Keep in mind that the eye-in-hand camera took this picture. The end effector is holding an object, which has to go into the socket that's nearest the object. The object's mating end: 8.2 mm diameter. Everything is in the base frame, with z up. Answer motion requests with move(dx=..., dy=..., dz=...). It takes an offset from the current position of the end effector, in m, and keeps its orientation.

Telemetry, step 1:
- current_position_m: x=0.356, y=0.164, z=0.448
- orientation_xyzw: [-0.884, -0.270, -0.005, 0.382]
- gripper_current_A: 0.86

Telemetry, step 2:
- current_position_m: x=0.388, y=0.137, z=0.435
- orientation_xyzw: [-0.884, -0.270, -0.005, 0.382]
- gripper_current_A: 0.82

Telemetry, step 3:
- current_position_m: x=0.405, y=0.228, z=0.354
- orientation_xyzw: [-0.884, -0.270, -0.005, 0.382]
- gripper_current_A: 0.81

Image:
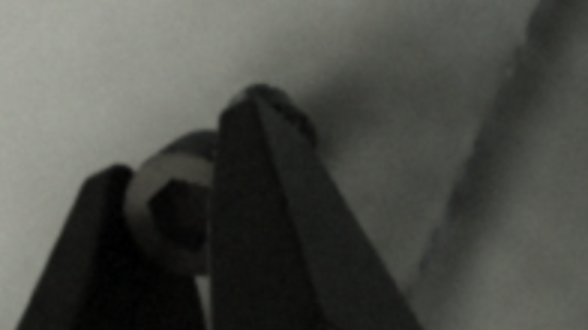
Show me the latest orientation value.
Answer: [-0.884, -0.270, -0.005, 0.382]
